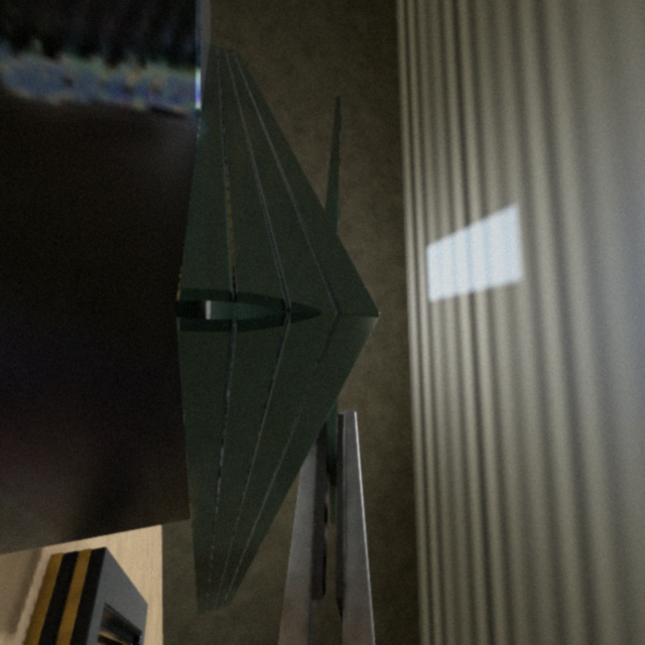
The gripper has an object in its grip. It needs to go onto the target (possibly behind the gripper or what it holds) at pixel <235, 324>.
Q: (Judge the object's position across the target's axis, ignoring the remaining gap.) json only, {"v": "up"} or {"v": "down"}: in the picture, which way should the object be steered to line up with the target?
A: {"v": "down"}

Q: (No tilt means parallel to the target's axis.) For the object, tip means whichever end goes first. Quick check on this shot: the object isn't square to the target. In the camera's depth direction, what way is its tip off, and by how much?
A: Away from the camera, 24°

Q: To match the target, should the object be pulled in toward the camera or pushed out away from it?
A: Pulled in
